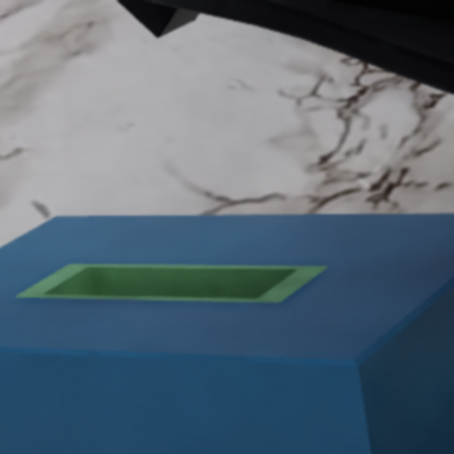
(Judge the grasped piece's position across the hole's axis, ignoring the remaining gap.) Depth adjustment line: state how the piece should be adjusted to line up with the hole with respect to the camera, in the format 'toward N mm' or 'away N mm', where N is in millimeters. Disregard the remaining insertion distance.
away 5.1 mm

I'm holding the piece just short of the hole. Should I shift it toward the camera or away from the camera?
I should shift it away from the camera.

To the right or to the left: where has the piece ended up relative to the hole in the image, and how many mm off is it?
To the right, 7.2 mm

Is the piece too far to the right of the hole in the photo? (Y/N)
Y

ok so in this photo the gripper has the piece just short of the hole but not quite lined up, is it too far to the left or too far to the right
too far to the right
